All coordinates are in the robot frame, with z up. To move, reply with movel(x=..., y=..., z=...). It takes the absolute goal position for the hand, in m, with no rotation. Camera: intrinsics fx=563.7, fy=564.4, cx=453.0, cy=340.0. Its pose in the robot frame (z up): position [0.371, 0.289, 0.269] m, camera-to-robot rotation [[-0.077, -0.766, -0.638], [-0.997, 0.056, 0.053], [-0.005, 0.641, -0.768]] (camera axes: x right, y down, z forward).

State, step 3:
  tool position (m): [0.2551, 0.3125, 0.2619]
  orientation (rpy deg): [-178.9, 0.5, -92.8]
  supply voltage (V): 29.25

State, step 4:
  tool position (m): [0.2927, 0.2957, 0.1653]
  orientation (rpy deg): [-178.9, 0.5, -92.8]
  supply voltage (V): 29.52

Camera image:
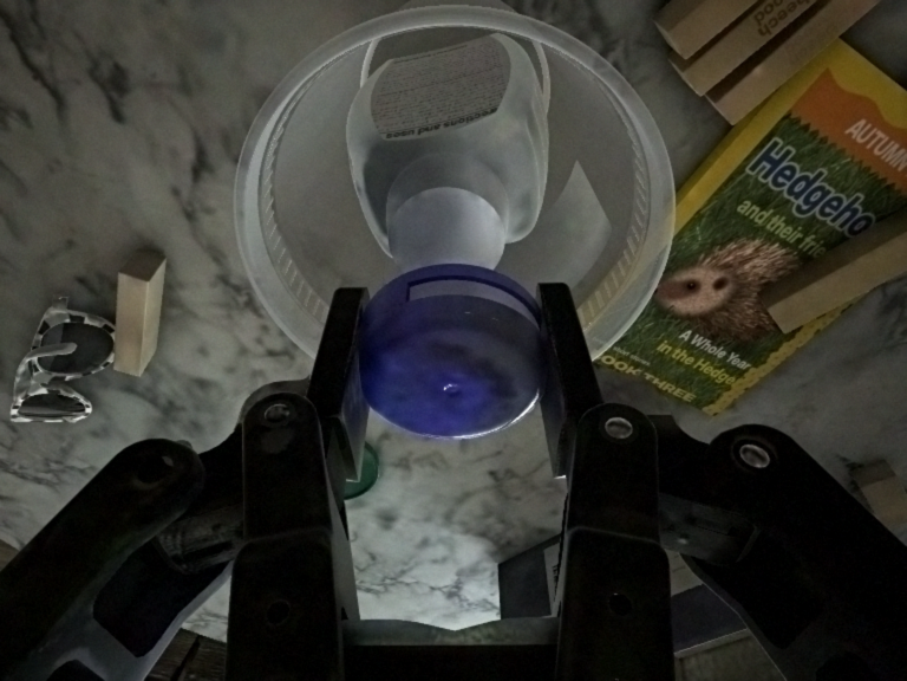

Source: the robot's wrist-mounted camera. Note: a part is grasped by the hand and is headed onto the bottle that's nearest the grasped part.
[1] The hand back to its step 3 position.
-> movel(x=0.2551, y=0.3125, z=0.2619)
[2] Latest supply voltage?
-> 29.52 V
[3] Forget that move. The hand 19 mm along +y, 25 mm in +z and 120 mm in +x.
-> movel(x=0.4127, y=0.3147, z=0.1903)
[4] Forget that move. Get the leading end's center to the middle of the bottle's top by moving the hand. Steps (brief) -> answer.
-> Now at [0.2927, 0.2957, 0.1653]
Move by [0.0044, 0.0015, -0.0330]
x: 0.2927 + 0.0044 = 0.2971
y: 0.2957 + 0.0015 = 0.2972
z: 0.1653 - 0.0330 = 0.1323
Answer: movel(x=0.2971, y=0.2972, z=0.1323)
